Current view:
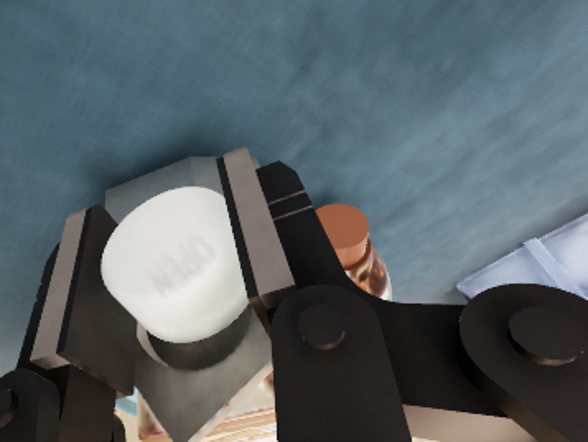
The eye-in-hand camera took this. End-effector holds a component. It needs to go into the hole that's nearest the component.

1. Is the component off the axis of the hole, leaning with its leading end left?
No

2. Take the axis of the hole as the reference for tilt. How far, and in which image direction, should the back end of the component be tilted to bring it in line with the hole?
11.1° to the right

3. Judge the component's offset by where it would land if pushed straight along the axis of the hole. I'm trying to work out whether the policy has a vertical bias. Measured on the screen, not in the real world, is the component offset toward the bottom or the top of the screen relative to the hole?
Top

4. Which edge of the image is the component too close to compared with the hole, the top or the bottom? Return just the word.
top

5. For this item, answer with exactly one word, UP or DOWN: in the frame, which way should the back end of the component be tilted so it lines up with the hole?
DOWN

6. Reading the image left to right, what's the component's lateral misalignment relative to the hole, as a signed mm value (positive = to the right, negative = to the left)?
+3.6 mm

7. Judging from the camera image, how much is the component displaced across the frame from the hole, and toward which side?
3.6 mm toward the right

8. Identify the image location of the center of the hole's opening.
(190, 305)

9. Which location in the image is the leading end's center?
(194, 280)

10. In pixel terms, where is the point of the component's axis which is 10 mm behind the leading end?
(176, 255)

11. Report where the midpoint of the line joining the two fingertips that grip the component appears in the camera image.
(173, 228)

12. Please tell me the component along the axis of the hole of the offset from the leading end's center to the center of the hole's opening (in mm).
10.9

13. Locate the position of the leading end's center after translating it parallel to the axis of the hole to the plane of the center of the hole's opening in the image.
(203, 293)

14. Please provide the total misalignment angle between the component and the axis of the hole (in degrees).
20.2
